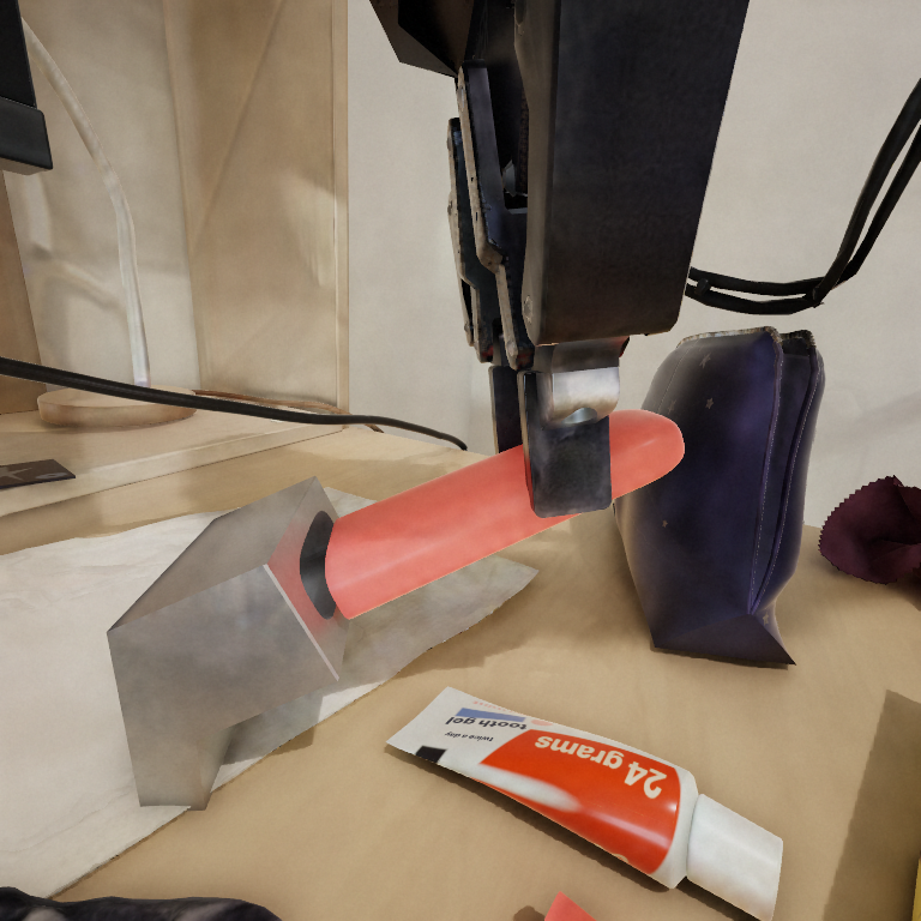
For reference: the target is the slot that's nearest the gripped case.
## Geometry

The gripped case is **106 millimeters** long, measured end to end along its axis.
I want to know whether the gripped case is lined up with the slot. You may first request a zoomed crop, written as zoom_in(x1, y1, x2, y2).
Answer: zoom_in(170, 270, 670, 770)
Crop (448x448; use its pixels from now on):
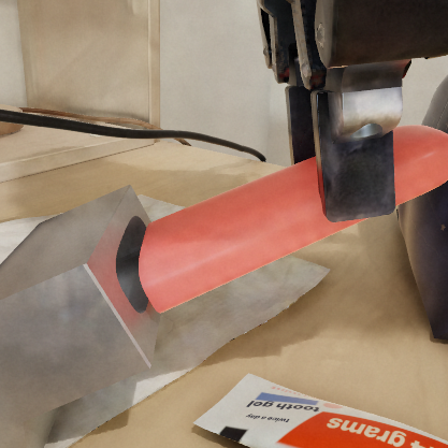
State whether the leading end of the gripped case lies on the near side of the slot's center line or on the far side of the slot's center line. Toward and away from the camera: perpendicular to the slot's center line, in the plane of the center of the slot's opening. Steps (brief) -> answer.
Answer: Leading end at [154, 262], slot at [138, 258]
Gap along the axis ≈ 2.7 mm
Pushed straight in, it lands at [147, 265]
Its miss has a component of 5.2 px to the far side
Scale that way ≈ 1.07 px/mm
Offset = 5.2 / 1.07 = 4.9 mm
=> far side
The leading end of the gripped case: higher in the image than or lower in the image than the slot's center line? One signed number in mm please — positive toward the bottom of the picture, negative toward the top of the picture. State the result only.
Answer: 3.4
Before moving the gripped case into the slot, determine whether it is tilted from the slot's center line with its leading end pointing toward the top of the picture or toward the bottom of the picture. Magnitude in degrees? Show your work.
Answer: Leading end at [154, 262]
50 mm back along its center line: [288, 205]
If it were straight, that would be at [288, 205]
The difference has a component of 0.4 px toward the top of the picture
At about 2.95 px/mm, that's 0.4 / 2.95 = 0.1 mm
Its back end leans asin(0.1 / 50) = 0° that way
=> 0 deg
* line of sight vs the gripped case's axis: 72 deg
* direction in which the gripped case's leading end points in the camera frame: [-0.92, 0.40, 0.01]
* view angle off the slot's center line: 70 deg
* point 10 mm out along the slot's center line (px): [166, 246]
